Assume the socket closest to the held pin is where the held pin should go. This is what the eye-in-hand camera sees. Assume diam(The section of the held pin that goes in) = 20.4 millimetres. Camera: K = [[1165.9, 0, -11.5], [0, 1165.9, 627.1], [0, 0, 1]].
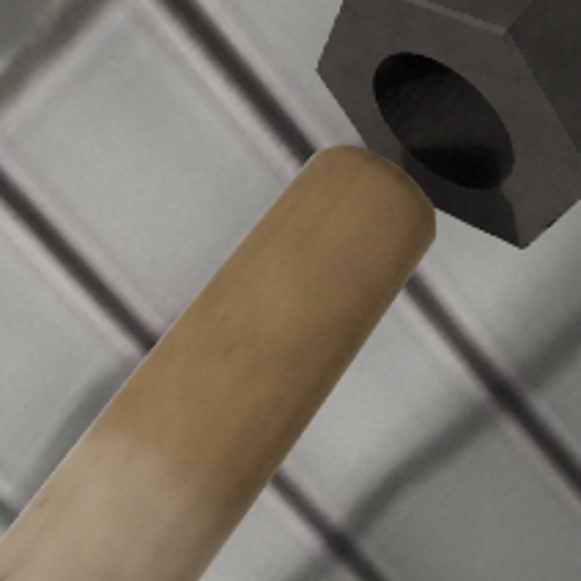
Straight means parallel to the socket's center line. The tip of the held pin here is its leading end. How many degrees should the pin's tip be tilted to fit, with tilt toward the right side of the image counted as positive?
6°
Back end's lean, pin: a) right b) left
a
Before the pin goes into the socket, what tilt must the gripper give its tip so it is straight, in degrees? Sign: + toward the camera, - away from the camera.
-8°
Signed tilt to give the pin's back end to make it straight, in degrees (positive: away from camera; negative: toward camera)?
-8°
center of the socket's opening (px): [441, 123]
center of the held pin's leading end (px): [389, 176]
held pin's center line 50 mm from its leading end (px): [139, 507]
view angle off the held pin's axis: 74 degrees
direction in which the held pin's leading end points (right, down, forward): [0.59, -0.79, -0.19]
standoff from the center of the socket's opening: 9 mm
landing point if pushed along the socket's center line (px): [440, 122]
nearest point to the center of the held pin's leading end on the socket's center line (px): [390, 177]
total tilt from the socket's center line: 10 degrees
